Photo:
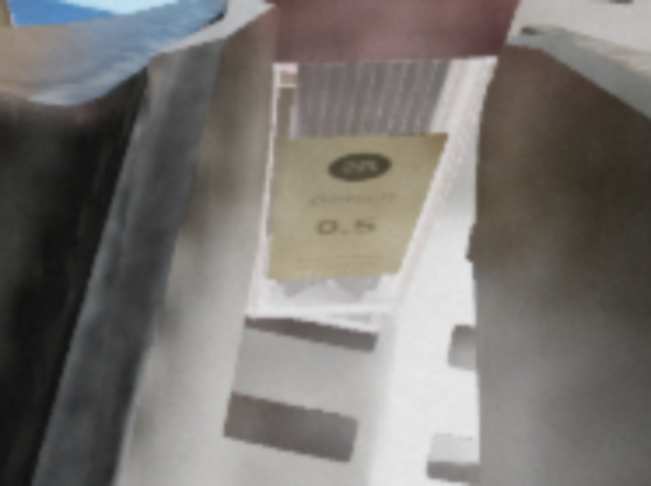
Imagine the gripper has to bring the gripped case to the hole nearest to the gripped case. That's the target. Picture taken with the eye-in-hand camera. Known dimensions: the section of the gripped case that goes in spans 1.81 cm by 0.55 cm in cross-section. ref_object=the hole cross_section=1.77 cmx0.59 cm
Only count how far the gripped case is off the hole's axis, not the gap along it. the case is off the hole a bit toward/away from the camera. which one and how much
away, 1.5 mm

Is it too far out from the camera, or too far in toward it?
Too far out from the camera, 1.5 mm.

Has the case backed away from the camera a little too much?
Yes

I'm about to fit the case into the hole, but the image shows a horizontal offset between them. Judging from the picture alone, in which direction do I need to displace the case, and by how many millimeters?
Left, 1.8 mm.

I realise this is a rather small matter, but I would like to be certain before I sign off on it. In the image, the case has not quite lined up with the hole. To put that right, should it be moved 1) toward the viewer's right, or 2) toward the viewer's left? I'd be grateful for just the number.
2

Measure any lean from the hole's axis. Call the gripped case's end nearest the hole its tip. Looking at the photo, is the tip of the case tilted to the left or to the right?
To the left.

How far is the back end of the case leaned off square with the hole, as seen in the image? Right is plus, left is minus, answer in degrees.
3.0°

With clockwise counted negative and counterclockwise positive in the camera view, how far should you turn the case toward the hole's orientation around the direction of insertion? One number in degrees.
-16.1°
